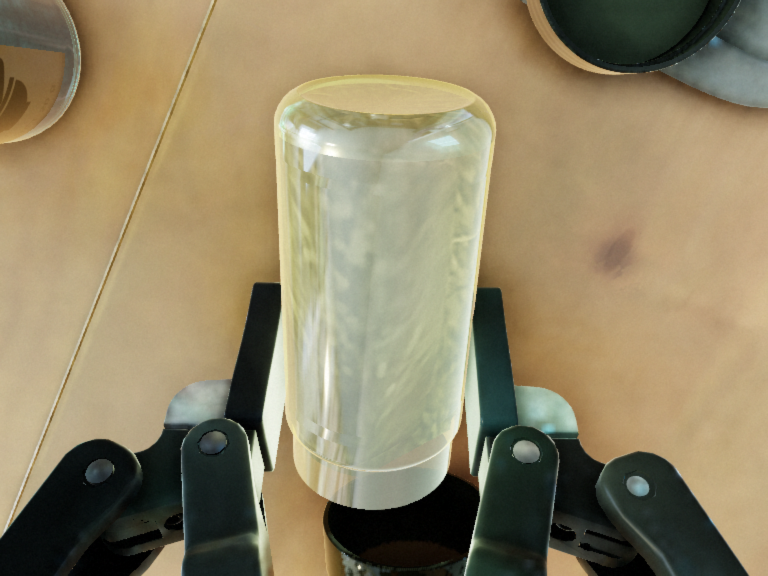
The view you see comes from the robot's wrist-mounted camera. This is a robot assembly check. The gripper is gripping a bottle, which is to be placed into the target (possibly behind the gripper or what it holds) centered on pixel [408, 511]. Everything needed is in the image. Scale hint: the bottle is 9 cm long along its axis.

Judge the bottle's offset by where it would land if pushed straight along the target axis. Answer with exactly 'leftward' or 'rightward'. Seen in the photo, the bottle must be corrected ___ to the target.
rightward
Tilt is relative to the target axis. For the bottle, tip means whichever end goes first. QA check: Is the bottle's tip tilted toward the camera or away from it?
The tip is tilted 13° away from the camera.
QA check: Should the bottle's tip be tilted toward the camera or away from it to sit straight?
The tip should be tilted 13° toward the camera.
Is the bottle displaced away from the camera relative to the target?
Yes
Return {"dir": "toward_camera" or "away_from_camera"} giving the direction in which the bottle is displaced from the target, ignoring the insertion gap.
{"dir": "away_from_camera"}
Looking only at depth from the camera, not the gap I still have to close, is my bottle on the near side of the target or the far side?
It's on the far side.
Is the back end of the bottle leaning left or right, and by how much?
Right, 4°
